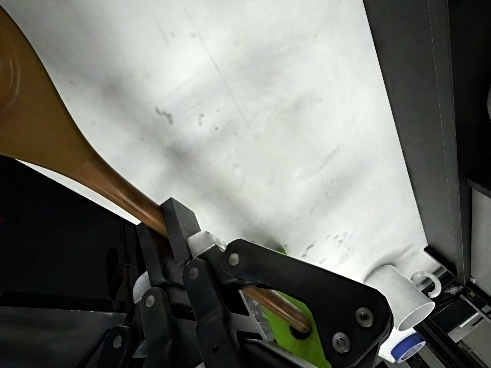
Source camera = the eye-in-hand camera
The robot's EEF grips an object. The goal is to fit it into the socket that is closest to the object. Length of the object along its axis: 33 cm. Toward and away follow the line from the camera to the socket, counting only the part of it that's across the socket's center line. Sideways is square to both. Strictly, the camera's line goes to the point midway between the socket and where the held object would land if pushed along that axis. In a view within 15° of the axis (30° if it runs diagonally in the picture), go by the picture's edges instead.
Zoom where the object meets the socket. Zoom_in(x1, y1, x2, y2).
zoom_in(250, 268, 350, 368)
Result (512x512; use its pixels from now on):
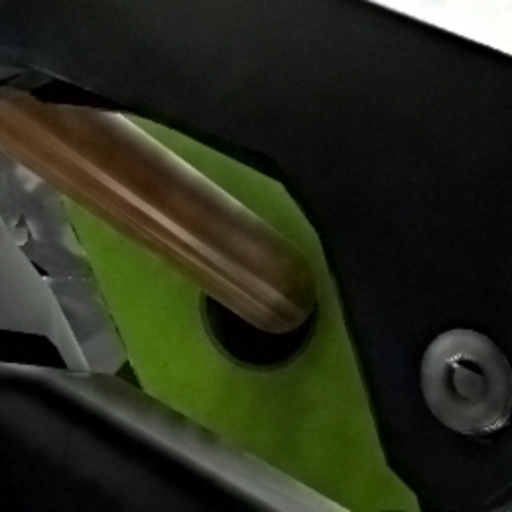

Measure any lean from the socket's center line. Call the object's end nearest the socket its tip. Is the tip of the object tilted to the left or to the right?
The tip is tilted to the right.

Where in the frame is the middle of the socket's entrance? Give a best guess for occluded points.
(257, 305)

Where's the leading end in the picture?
(278, 287)

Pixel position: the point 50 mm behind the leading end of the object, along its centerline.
(168, 206)

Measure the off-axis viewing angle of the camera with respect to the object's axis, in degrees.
24°

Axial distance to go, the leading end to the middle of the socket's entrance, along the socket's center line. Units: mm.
4.4 mm

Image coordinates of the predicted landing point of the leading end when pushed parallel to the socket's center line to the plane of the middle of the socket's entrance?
(283, 296)
